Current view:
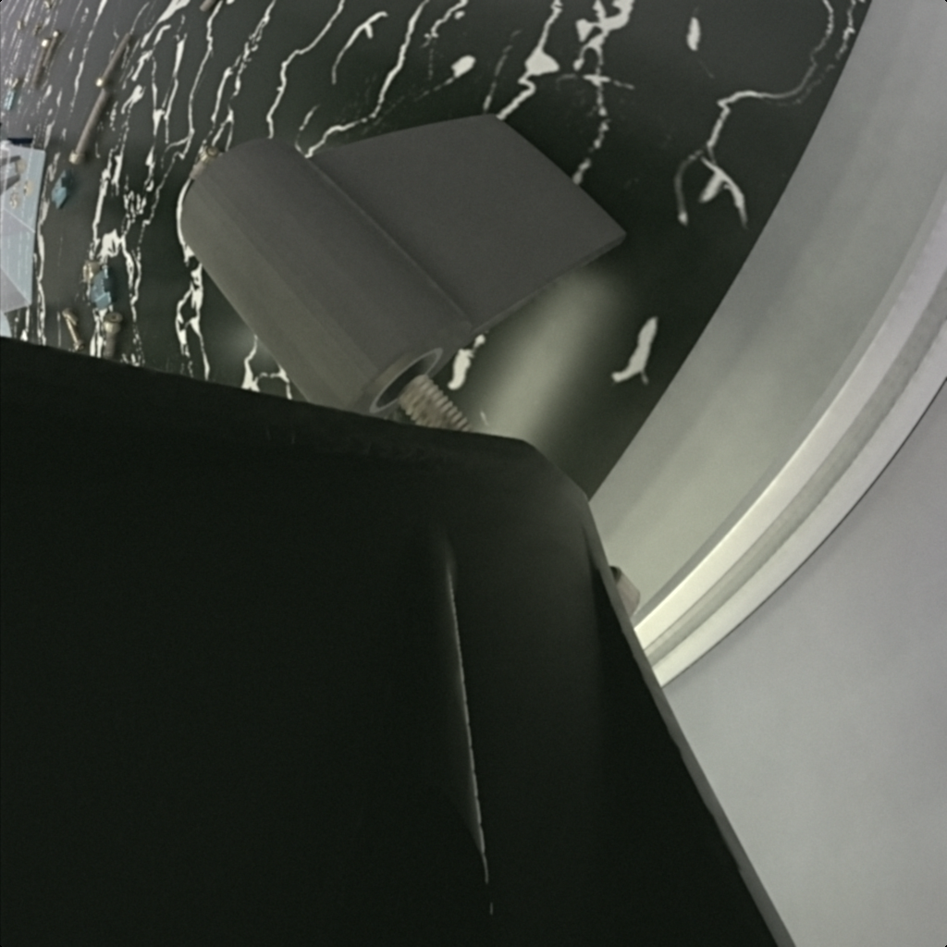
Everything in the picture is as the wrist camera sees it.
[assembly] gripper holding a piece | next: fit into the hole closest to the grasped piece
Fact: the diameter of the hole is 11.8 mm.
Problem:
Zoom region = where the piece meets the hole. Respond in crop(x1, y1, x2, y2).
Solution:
crop(320, 310, 470, 460)
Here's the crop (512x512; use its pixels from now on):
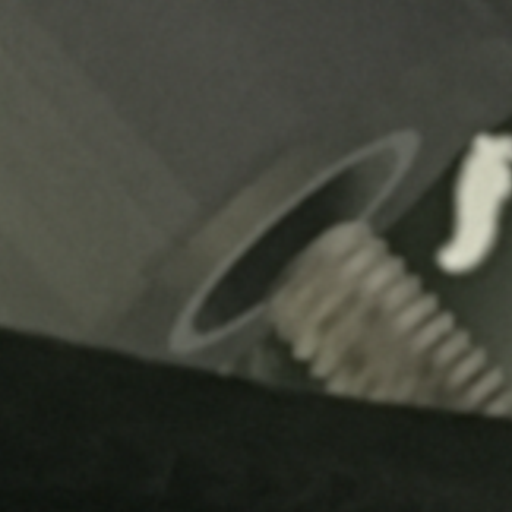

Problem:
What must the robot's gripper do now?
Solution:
It's lined up and straight, so slide it straight in.
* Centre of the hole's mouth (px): (295, 243)
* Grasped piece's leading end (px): (306, 262)
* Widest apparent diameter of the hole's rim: 274 px
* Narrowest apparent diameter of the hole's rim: 58 px
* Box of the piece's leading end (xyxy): [252, 213, 360, 311]
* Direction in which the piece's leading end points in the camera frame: [-0.67, -0.74, -0.05]
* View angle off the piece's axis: 79.6°
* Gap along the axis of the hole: 1.2 mm
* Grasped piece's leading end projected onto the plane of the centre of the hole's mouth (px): (287, 240)
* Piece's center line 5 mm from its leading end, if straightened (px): (385, 351)
